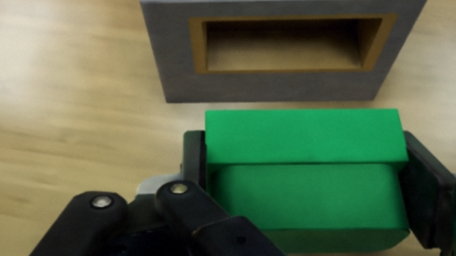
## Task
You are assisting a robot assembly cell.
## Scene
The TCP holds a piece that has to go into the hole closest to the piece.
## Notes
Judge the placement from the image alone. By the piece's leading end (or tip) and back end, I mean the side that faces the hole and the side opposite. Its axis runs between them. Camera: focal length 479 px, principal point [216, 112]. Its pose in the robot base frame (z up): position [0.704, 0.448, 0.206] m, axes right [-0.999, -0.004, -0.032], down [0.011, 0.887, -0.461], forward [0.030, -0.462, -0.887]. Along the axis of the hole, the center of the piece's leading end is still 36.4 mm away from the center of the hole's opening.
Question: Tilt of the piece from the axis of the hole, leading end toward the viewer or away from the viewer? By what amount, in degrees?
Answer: away, 2.4°
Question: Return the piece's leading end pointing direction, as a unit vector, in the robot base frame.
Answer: [0.02, -1.00, -0.05]
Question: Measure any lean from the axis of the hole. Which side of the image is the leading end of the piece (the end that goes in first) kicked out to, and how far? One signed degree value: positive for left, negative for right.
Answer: 1.7°
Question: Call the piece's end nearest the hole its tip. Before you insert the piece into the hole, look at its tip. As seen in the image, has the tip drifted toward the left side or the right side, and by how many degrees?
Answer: The left side, 1.7 degrees
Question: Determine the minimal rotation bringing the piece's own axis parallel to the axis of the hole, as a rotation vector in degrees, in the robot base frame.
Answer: [-3, 0, -1]
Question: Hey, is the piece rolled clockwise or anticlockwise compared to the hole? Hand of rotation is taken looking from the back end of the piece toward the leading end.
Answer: clockwise
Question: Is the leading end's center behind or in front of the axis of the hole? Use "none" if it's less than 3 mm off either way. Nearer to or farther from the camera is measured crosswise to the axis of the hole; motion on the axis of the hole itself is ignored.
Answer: none
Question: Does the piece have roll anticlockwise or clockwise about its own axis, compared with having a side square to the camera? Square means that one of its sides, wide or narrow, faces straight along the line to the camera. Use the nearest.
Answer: clockwise
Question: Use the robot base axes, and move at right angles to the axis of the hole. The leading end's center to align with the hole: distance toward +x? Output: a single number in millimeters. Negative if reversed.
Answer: 0.3
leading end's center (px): [294, 131]
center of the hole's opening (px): [287, 46]
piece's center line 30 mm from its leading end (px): [304, 214]
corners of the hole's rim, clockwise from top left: [201, 21], [383, 17], [361, 68], [206, 70]
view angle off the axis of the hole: 55.0°
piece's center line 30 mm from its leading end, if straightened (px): [301, 215]
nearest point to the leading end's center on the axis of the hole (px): [294, 131]
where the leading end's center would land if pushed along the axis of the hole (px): [288, 46]
